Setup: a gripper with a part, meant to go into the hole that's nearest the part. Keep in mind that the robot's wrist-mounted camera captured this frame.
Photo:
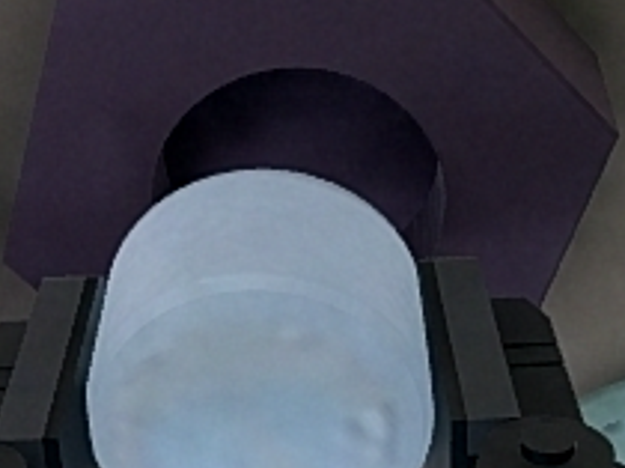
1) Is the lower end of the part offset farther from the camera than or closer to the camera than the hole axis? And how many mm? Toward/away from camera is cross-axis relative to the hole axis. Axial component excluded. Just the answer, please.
0 mm
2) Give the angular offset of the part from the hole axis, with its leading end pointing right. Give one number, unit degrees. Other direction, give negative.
-1
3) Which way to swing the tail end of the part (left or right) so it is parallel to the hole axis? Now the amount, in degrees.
1° left
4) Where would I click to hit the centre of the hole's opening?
(297, 203)
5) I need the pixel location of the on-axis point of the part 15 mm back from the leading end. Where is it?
(260, 377)
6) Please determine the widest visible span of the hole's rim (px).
293
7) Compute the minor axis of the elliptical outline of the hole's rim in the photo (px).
257
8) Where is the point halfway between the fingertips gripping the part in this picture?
(261, 361)
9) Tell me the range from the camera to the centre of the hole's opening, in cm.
21.2 cm
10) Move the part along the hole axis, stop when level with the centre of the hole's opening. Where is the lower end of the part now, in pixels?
(273, 203)
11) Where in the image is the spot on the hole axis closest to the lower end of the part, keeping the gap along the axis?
(291, 304)
